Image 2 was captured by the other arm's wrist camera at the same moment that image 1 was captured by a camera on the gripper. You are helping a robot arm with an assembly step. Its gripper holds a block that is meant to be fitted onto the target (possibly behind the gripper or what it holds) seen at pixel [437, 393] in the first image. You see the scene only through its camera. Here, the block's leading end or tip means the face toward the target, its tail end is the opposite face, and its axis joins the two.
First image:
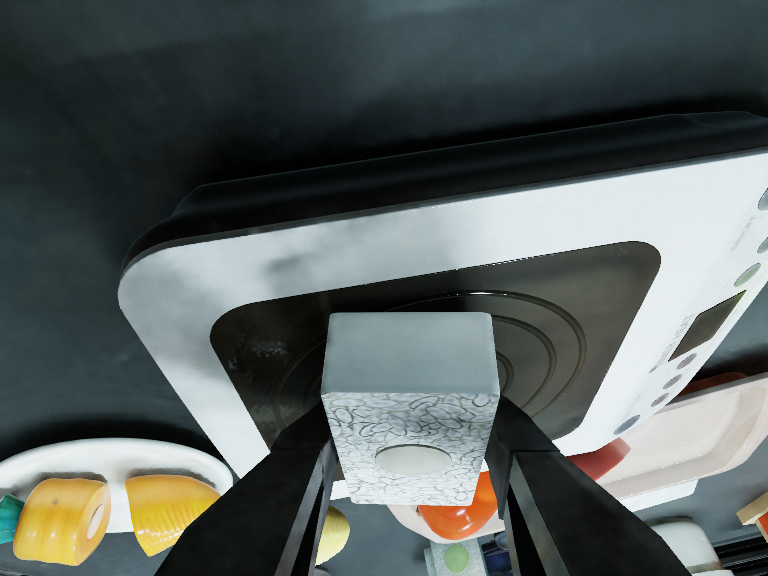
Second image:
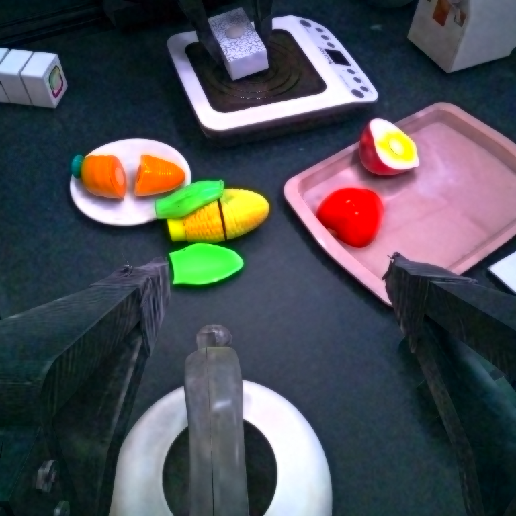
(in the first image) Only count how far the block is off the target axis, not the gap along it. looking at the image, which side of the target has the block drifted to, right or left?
left
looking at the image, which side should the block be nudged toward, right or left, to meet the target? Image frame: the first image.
right
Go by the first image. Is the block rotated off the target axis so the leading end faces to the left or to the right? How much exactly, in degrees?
Right, 11 deg
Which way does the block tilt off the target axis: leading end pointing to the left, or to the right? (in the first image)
Right
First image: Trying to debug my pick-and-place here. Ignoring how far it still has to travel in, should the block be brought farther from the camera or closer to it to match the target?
Farther
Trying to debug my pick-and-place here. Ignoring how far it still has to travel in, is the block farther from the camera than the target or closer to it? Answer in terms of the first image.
Closer
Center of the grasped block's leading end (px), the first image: (410, 388)
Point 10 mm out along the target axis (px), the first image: (444, 423)
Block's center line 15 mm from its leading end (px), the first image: (410, 439)
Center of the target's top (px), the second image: (253, 66)
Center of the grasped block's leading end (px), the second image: (239, 52)
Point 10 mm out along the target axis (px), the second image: (254, 56)
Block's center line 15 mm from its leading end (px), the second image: (236, 38)
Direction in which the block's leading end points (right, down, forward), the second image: [0.13, 0.49, 0.86]
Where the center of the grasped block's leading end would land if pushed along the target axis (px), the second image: (239, 57)
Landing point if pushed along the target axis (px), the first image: (406, 370)
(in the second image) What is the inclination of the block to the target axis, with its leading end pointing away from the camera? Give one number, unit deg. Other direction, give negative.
5
